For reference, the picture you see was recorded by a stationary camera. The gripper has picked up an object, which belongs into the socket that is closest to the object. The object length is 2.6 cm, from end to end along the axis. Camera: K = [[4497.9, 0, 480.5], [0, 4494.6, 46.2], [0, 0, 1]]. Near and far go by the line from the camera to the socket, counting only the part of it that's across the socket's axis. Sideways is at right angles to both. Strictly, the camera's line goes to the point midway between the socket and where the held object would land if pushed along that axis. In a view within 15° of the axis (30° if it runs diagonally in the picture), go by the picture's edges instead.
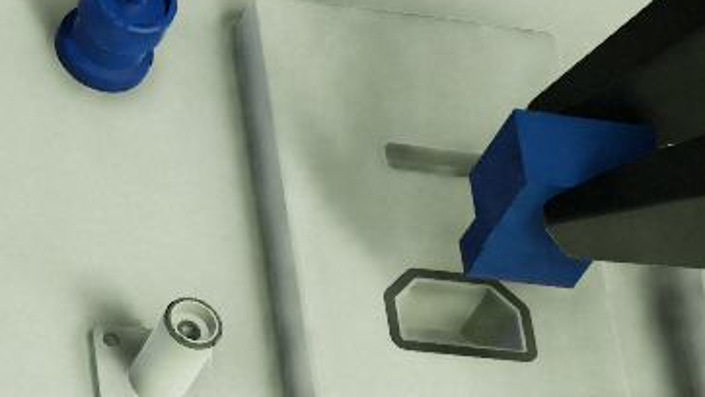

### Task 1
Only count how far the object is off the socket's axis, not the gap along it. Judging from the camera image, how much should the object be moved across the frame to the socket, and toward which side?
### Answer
2.0 mm toward the left
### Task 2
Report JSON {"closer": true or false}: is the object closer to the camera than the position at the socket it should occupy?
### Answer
{"closer": true}
